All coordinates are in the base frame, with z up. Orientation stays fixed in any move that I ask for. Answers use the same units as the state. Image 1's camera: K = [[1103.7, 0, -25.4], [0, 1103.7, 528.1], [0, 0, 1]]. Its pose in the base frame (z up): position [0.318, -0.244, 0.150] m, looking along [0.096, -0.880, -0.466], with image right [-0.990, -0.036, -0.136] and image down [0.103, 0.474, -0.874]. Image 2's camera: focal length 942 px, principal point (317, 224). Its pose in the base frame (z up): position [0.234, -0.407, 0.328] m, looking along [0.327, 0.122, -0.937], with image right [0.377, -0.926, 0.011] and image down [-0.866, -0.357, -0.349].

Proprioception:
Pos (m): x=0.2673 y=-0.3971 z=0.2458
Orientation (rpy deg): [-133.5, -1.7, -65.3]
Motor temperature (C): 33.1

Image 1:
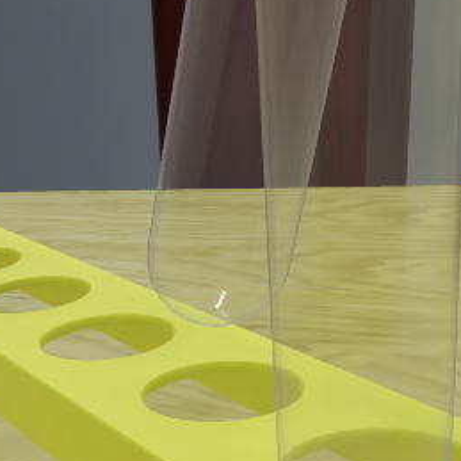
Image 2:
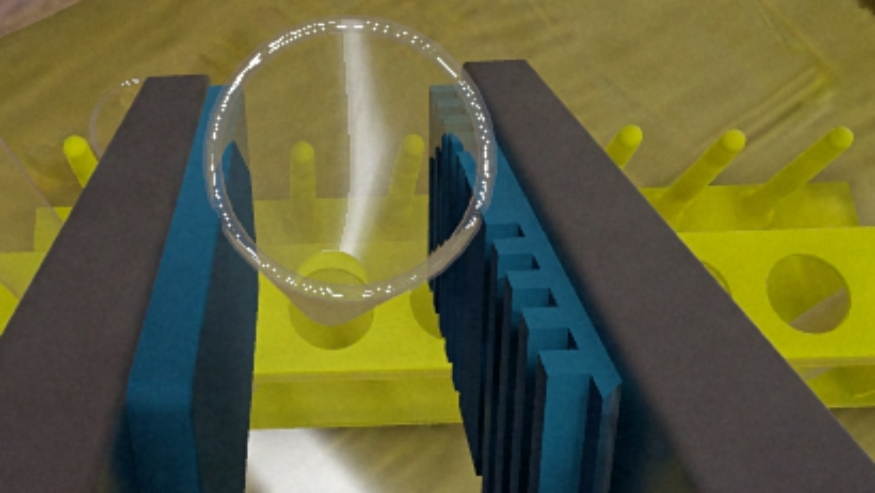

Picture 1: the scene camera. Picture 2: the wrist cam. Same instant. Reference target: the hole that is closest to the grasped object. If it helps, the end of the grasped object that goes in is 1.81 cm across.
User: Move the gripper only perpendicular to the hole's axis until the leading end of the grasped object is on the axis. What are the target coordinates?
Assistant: x=0.2654 y=-0.3983 z=0.2458
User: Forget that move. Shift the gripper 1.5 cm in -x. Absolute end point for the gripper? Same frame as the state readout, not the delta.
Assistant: x=0.2523 y=-0.3971 z=0.2458
